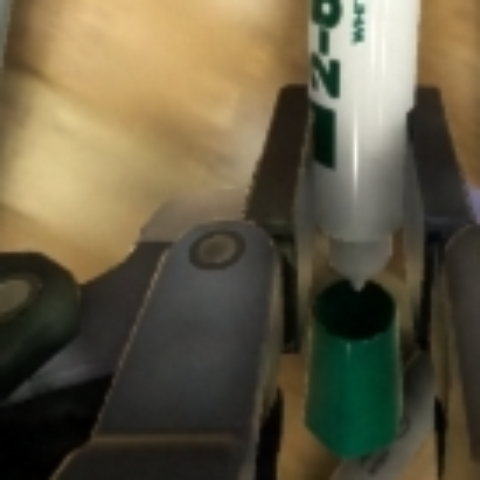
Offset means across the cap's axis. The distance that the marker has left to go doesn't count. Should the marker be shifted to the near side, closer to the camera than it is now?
Yes
